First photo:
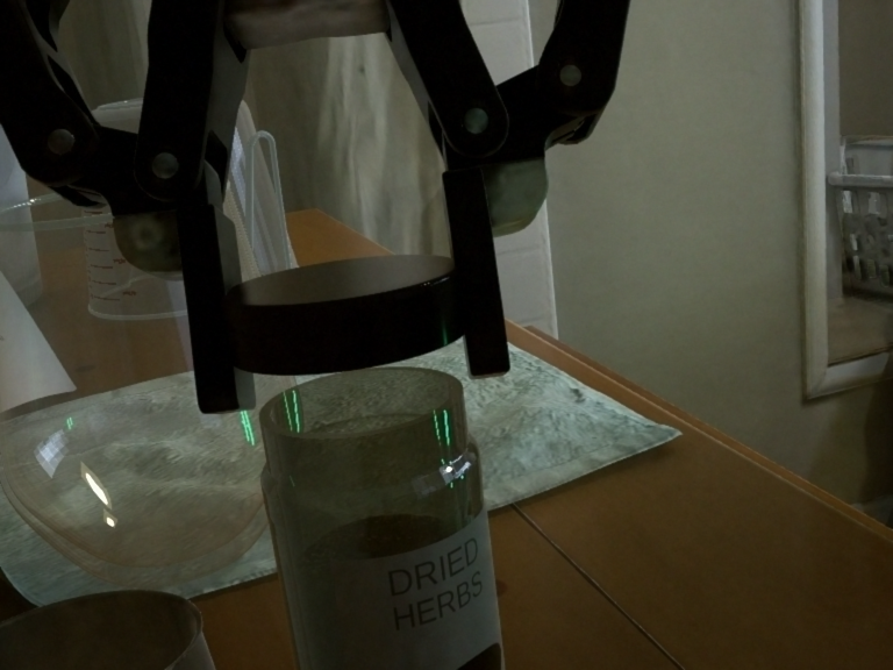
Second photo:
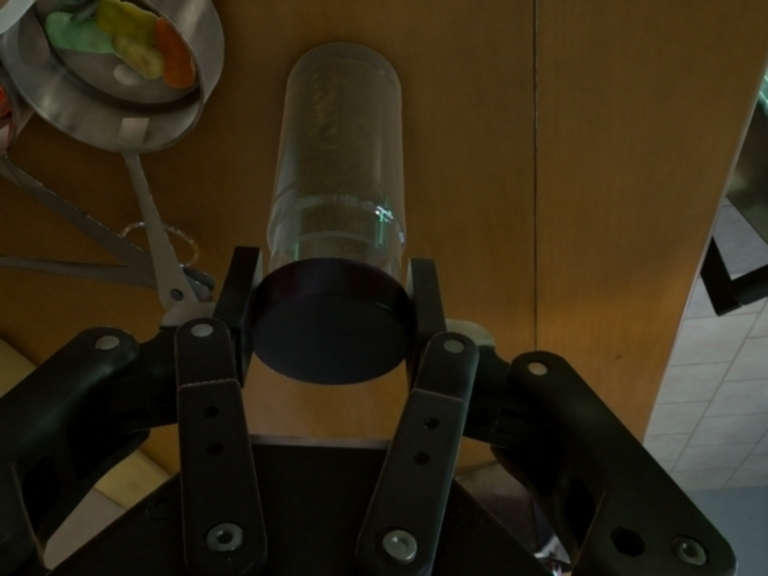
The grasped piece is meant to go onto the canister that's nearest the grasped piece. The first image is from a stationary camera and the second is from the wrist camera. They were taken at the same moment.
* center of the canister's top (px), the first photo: (361, 399)
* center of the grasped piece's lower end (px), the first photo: (350, 341)
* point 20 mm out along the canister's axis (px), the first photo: (346, 297)
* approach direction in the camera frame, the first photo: [0.11, 0.95, 0.28]
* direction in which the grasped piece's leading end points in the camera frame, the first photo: [0.12, 0.97, 0.23]
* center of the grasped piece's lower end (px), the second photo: (332, 309)
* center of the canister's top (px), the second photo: (335, 274)
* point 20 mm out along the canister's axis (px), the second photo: (332, 333)
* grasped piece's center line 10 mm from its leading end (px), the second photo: (330, 338)
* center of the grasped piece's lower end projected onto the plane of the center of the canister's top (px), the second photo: (333, 276)
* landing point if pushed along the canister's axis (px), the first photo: (359, 401)
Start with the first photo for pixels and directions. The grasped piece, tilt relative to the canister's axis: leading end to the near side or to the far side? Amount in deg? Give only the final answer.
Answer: near side, 3°
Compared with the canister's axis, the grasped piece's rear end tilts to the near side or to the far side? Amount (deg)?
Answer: far side, 3°
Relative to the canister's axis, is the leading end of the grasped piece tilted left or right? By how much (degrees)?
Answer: 0°
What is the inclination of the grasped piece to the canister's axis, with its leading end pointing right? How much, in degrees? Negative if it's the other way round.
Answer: 0
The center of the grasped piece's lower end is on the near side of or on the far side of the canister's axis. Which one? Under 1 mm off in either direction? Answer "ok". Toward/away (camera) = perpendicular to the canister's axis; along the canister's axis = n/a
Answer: ok
